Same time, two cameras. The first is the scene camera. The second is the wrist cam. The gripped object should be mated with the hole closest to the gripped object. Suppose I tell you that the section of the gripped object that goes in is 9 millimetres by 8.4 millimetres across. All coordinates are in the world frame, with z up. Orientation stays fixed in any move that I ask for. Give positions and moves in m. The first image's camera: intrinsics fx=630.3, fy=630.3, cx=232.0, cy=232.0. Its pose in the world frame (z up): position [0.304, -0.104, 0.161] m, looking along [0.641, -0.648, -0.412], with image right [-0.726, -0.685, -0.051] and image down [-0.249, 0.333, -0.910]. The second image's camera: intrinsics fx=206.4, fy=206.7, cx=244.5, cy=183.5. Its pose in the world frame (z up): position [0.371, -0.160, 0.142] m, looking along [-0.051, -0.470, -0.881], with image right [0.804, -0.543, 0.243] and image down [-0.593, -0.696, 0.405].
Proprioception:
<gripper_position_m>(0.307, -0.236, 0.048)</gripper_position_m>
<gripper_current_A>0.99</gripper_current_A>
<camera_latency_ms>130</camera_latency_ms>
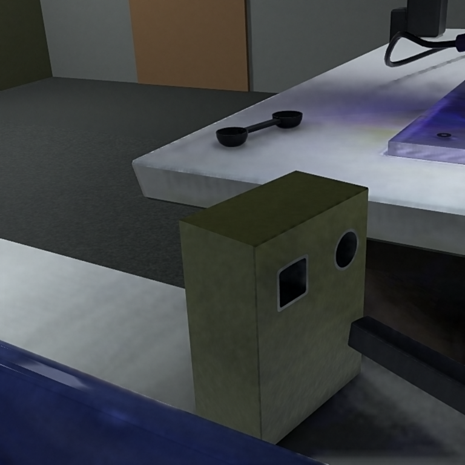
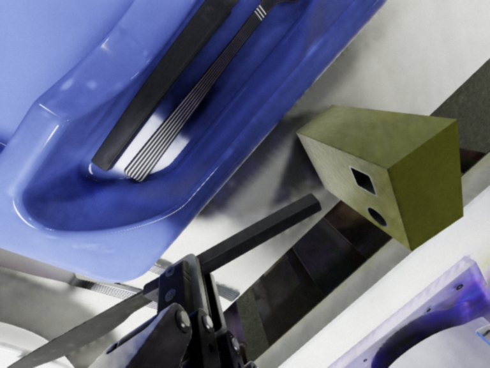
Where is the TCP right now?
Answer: (0.307, -0.236, 0.048)

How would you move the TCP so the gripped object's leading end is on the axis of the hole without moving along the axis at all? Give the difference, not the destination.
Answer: (0.000, 0.001, 0.008)

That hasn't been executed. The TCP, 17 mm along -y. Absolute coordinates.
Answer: (0.307, -0.253, 0.048)
